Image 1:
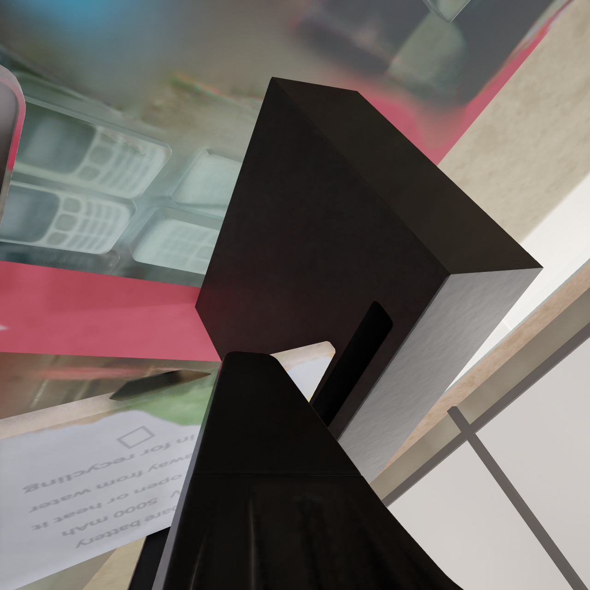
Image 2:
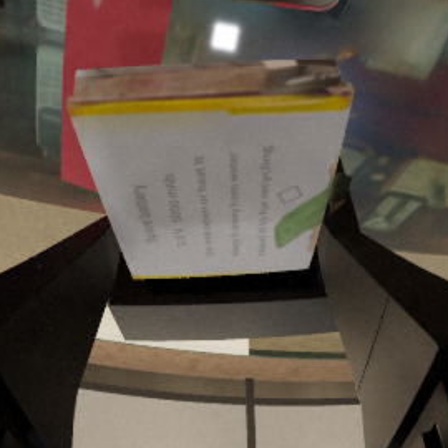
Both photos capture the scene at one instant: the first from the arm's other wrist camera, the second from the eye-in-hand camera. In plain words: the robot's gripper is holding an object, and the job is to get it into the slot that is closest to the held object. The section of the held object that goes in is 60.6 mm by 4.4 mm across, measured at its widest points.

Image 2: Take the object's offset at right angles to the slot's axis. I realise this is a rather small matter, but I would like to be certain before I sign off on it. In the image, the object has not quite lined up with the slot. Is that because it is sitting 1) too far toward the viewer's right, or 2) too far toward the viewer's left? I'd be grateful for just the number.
2
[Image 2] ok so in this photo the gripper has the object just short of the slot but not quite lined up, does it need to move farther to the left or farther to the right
farther to the right
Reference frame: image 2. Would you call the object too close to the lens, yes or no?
Yes
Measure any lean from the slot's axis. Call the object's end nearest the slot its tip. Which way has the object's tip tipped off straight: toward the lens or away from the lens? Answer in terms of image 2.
Away from the lens, by 5°.
